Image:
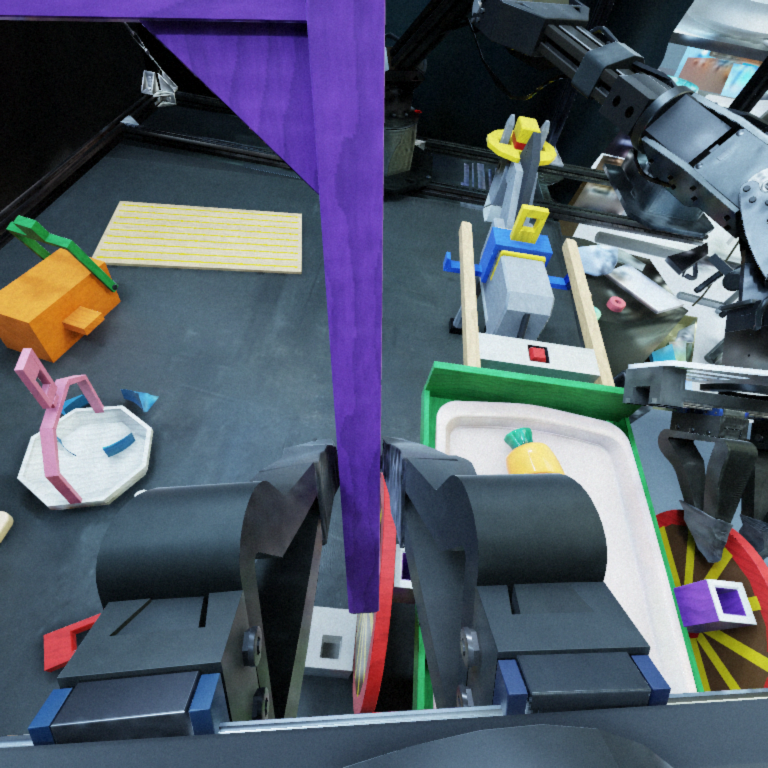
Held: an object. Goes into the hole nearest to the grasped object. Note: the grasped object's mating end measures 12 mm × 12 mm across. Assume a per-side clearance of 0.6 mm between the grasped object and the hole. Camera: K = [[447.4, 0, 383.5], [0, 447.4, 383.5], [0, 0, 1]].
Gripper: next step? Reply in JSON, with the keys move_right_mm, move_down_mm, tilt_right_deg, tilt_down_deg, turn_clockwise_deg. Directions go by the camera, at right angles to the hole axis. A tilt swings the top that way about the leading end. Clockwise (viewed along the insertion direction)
{"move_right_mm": -6.8, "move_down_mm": -5.5, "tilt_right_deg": 7, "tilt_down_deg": 14, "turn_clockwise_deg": 6}
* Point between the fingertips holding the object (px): (359, 454)
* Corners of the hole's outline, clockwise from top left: (322, 634), (342, 636), (340, 659), (319, 657)
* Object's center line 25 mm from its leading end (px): (362, 568)
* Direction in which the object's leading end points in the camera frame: [-0.01, 0.80, 0.60]

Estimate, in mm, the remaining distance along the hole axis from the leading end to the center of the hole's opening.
Unclear from nearly end-on: roughly 120 to 155 mm. A side view would settle it.
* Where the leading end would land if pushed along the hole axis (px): (341, 656)
